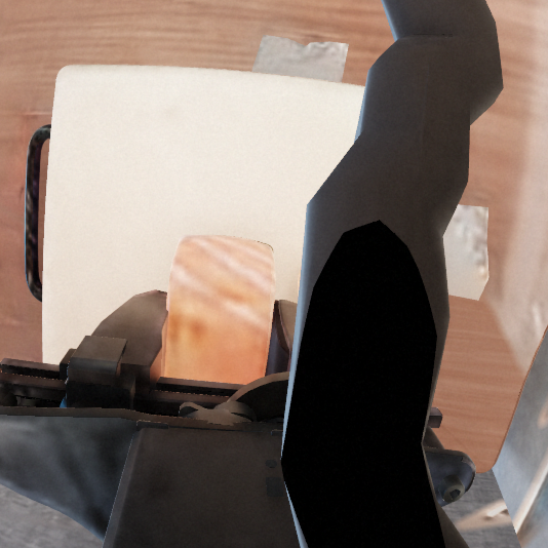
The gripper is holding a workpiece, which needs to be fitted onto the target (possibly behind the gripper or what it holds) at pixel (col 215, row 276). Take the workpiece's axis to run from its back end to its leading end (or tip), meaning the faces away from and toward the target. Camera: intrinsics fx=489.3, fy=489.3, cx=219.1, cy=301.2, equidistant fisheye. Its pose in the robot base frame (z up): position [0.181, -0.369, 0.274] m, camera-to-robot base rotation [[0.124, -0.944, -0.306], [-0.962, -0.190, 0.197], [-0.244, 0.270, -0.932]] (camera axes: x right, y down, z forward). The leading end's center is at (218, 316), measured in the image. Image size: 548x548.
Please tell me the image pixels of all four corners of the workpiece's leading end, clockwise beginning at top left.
(178, 230), (274, 239), (256, 393), (168, 385)

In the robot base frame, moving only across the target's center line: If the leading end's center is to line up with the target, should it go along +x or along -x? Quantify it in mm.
+x, 5.9 mm

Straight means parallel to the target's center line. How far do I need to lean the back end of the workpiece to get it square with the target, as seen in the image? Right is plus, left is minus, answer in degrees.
-13°

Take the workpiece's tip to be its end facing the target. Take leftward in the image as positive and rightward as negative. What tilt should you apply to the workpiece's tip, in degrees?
-13°

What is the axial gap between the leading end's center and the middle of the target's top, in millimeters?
23.4 mm

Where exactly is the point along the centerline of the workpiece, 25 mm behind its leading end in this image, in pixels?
(216, 343)

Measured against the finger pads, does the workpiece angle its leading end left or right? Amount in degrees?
right, 1 deg

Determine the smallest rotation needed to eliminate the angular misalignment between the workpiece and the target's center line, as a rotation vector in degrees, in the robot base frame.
[-13, -3, 0]

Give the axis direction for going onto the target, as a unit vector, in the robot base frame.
[0.00, 0.00, -1.00]

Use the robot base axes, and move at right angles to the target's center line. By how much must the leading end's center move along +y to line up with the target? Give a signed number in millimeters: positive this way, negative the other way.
8.0

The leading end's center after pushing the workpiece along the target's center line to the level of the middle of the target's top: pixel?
(235, 296)

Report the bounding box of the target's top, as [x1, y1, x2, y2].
[42, 62, 459, 485]

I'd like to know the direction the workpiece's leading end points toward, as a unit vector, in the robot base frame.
[-0.05, 0.22, -0.97]

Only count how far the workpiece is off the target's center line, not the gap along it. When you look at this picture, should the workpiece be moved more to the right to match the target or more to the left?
left

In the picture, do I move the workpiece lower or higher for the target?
Move it higher in the picture.

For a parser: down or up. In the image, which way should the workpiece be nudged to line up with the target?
up
